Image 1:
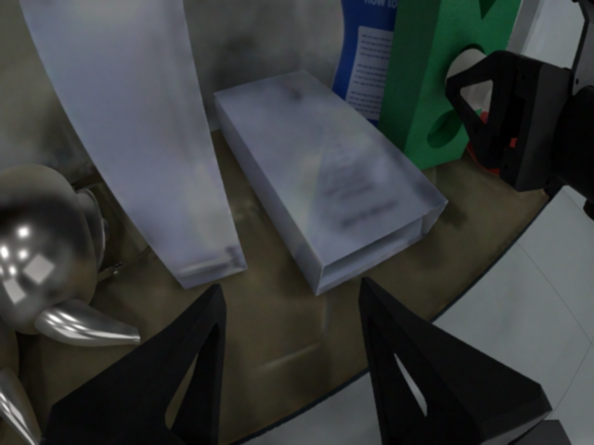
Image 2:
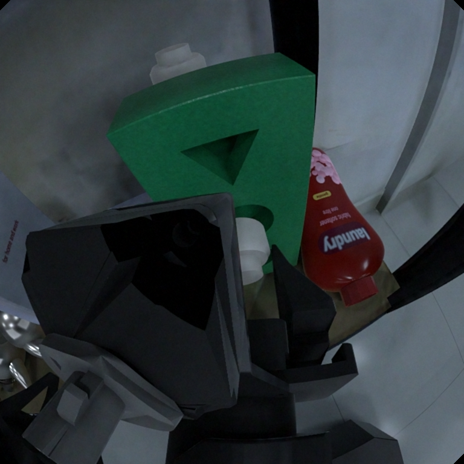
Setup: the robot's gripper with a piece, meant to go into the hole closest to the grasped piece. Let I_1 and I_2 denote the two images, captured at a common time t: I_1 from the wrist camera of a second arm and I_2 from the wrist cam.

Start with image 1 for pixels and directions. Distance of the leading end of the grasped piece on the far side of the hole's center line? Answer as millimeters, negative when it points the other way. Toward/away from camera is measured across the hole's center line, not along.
-7.7
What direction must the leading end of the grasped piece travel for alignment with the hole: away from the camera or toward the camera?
Away
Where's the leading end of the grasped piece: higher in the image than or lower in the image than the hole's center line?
Lower
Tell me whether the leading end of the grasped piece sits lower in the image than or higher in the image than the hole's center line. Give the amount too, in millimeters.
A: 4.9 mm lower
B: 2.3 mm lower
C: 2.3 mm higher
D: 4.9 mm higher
A
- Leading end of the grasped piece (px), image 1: [465, 74]
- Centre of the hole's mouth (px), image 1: [467, 68]
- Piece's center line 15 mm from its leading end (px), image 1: [478, 84]
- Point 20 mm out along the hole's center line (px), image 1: [484, 81]
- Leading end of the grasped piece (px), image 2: [234, 236]
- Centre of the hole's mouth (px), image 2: [244, 225]
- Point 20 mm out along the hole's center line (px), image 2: [250, 248]
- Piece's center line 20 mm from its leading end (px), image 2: [240, 261]
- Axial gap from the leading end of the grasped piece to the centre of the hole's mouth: 6.7 mm
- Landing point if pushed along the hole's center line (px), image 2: [233, 229]
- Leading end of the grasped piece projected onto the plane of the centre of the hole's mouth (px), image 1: [459, 70]
